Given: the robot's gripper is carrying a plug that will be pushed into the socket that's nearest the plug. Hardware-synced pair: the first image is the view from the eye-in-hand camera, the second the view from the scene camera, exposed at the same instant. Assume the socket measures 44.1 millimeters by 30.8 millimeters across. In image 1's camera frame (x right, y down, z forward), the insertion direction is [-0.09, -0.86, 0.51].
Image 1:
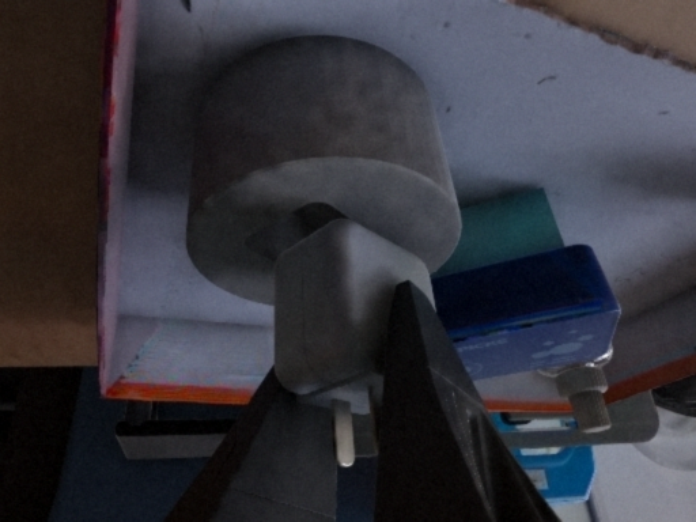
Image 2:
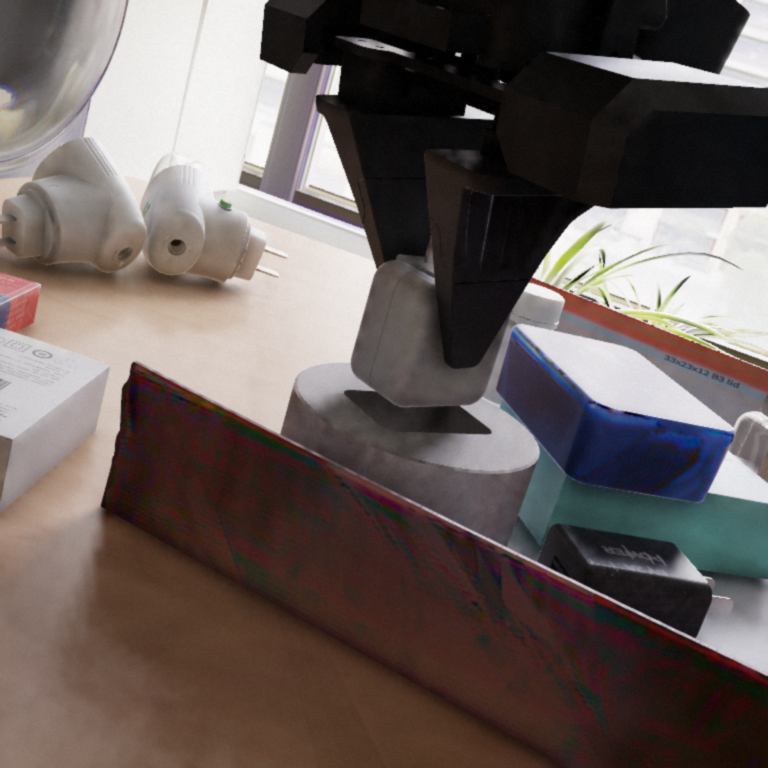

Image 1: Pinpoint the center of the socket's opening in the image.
(326, 251)
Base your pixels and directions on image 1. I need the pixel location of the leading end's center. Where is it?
(352, 253)
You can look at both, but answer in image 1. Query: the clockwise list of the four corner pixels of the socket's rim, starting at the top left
(237, 242), (319, 197), (406, 259), (332, 291)
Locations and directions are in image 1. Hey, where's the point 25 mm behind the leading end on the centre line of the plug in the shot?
(360, 331)
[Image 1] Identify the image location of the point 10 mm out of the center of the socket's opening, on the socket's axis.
(328, 280)
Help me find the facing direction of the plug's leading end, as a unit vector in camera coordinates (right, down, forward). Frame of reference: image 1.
[-0.08, -0.85, 0.51]
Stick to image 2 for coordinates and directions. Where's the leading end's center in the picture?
(413, 392)
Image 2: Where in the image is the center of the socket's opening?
(418, 412)
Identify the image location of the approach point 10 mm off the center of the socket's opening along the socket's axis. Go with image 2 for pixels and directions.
(427, 383)
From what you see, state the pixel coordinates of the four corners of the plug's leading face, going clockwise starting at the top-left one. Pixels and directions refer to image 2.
(349, 376), (429, 376), (477, 408), (396, 410)
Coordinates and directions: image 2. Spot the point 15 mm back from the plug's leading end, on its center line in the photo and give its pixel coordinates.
(426, 350)
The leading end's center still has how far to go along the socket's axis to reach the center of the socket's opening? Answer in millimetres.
3 mm
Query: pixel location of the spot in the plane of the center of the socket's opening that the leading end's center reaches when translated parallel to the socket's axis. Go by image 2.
(410, 402)
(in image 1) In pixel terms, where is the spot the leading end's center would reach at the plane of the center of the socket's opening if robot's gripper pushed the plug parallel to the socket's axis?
(351, 244)
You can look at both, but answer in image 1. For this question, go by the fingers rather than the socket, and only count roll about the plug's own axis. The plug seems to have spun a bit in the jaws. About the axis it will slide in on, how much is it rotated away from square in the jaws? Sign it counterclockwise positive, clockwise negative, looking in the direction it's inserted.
8°
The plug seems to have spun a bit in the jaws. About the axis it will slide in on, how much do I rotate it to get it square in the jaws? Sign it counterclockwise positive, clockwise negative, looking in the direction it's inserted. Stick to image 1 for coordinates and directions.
-8°
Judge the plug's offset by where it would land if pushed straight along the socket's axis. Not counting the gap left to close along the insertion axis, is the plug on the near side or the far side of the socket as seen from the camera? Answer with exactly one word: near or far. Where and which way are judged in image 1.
near
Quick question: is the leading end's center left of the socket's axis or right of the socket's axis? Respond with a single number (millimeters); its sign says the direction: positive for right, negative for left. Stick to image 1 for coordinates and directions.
8
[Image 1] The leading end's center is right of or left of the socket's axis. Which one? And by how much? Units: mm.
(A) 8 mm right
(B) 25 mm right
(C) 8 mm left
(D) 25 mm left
A
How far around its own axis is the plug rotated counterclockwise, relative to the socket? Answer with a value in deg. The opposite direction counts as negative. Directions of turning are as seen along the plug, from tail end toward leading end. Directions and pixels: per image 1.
7
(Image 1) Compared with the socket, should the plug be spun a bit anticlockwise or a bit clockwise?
clockwise
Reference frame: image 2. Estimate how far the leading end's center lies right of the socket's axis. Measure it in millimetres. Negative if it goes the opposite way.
-3
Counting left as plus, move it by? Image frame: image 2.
-3 mm
